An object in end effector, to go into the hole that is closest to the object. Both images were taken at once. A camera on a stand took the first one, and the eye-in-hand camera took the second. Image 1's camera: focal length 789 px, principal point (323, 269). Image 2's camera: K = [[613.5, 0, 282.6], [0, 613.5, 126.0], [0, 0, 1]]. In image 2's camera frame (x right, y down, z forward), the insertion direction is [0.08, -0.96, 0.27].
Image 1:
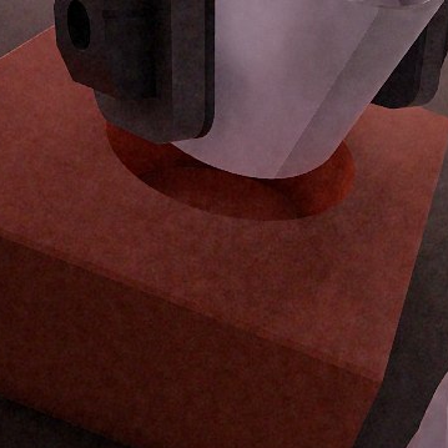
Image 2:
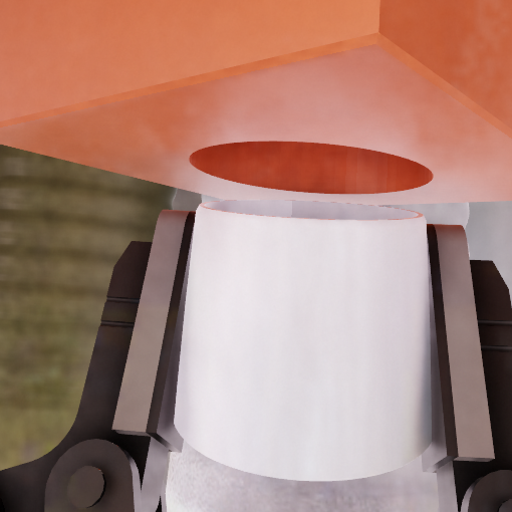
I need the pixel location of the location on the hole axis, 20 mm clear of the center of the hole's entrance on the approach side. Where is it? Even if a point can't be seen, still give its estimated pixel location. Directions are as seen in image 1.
(259, 37)
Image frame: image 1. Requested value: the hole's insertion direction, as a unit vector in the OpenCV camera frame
[-0.26, 0.75, 0.61]
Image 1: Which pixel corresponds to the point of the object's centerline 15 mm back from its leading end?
(266, 25)
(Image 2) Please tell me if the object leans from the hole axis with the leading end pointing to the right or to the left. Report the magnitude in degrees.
Left, 2 degrees
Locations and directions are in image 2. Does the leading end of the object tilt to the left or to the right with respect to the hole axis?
Left
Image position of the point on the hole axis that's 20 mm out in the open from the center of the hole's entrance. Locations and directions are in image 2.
(301, 283)
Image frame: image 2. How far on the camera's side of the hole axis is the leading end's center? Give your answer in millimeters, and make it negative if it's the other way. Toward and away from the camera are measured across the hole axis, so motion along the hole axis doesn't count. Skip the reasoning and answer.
+4
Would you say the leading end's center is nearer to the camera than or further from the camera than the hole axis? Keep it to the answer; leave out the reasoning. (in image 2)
Nearer
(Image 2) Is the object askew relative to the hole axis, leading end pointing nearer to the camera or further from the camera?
Nearer
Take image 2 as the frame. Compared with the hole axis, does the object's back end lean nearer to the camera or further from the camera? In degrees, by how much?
Further, 13 degrees
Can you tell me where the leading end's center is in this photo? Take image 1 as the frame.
(234, 95)
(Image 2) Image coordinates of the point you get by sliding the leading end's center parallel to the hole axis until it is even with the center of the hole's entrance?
(312, 168)
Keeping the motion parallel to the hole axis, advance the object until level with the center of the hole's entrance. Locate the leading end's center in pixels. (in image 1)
(227, 131)
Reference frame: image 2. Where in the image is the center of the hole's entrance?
(309, 172)
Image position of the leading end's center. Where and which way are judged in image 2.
(310, 208)
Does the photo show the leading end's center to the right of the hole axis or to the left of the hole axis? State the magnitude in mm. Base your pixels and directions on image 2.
Right, 1 mm
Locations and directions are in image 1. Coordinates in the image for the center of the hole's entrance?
(235, 142)
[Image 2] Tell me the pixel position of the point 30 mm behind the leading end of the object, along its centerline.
(303, 382)
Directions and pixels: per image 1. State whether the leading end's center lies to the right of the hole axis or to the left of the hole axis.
Left
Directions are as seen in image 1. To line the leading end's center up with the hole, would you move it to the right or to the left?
Right
